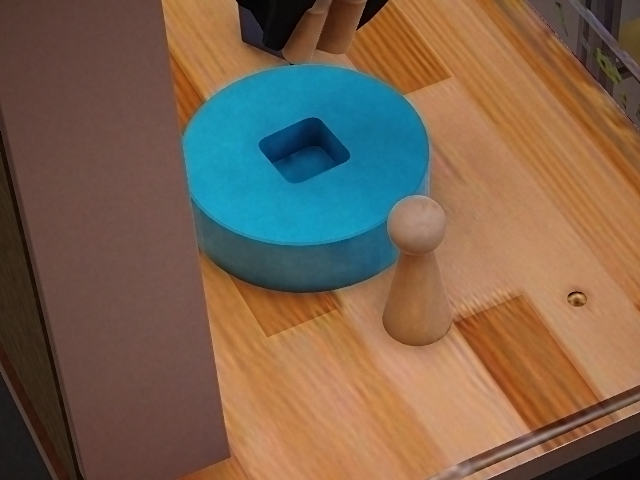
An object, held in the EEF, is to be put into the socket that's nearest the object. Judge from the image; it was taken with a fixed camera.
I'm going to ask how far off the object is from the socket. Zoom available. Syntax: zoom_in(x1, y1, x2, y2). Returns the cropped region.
zoom_in(190, 0, 480, 290)
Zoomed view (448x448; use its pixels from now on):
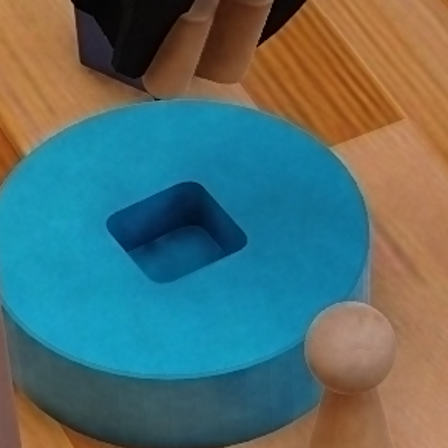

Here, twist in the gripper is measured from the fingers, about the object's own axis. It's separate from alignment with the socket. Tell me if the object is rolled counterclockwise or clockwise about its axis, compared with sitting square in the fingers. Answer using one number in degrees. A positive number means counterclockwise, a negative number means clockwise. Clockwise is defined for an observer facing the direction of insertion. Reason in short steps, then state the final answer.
Across its lower end, its midline runs from [143, 13] to [205, 92]
Square in the fingers, that would run from [143, 13] to [204, 92]
So it's rolled about 1° counterclockwise
So: +1

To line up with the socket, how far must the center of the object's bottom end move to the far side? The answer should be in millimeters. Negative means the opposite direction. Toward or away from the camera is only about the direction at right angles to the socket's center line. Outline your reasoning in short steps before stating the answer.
Lower end at [173, 52], socket at [176, 231]
Gap along the axis ≈ 52.6 mm
Pushed straight in, it lands at [184, 216]
Its miss has a component of 14.9 px to the far side
Scale that way ≈ 3.04 px/mm
Offset = 14.9 / 3.04 = 4.9 mm
So: -4.9

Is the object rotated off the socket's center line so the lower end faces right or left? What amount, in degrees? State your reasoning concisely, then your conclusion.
Lower end at [173, 52]
10 mm back along its center line: [185, 20]
If it were straight, that would be at [171, 19]
The difference has a component of 13.1 px right
At about 4.51 px/mm, that's 13.1 / 4.51 = 2.9 mm
Its tail end leans asin(2.9 / 10) = 17° that way, so its lower end points left
So: left, 17°

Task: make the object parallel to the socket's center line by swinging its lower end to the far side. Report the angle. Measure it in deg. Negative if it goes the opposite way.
-1

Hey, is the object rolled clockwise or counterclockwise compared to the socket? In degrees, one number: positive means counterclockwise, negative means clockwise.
+2

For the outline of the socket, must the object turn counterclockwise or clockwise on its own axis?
clockwise
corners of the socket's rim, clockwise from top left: [98, 220], [193, 175], [254, 243], [157, 289]
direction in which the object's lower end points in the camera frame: [-0.25, 0.64, 0.73]
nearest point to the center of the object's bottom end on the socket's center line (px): [165, 68]
